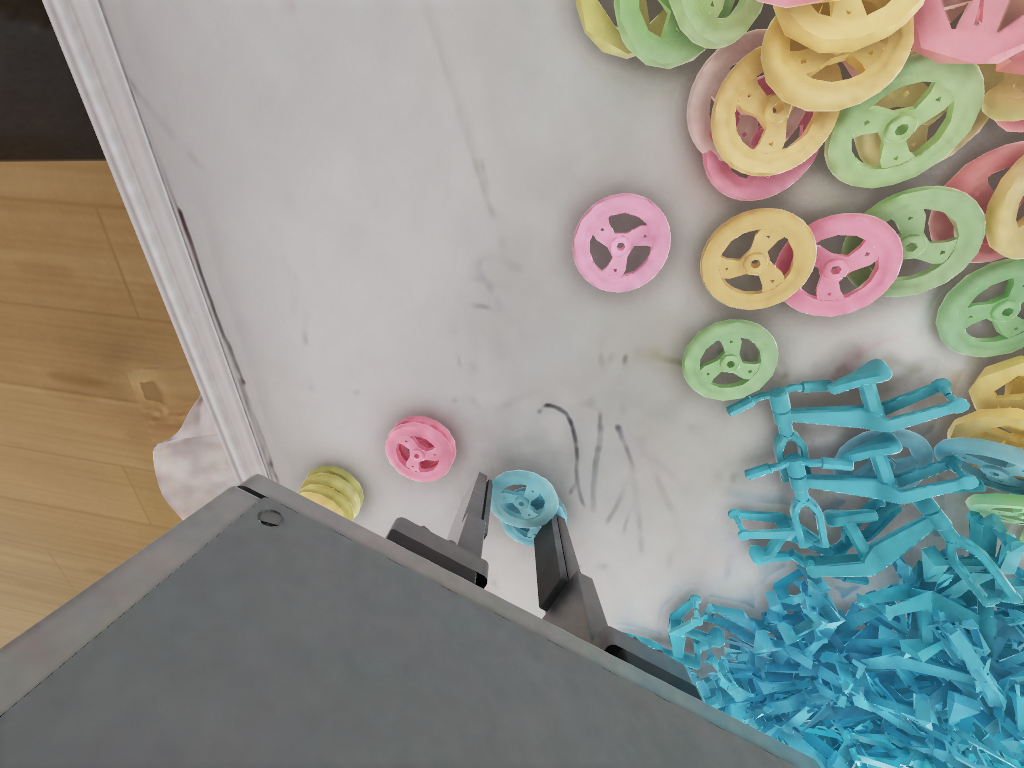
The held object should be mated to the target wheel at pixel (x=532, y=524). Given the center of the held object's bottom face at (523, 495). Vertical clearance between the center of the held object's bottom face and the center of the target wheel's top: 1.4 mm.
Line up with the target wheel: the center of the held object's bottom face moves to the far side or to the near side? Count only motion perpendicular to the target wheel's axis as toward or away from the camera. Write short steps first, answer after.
Leading end at (523, 495), target wheel at (532, 524)
Gap along the axis ≈ 1.4 mm
Pushed straight on, it lands at (523, 493)
Its miss has a component of 28.0 px to the near side
Scale that way ≈ 1.67 px/mm
Offset = 28.0 / 1.67 = 16.8 mm
=> far side
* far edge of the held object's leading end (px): (518, 520)
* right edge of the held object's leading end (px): (557, 503)
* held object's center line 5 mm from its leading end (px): (521, 504)
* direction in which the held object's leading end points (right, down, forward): [0.17, -0.47, 0.87]
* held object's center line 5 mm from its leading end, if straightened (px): (521, 504)
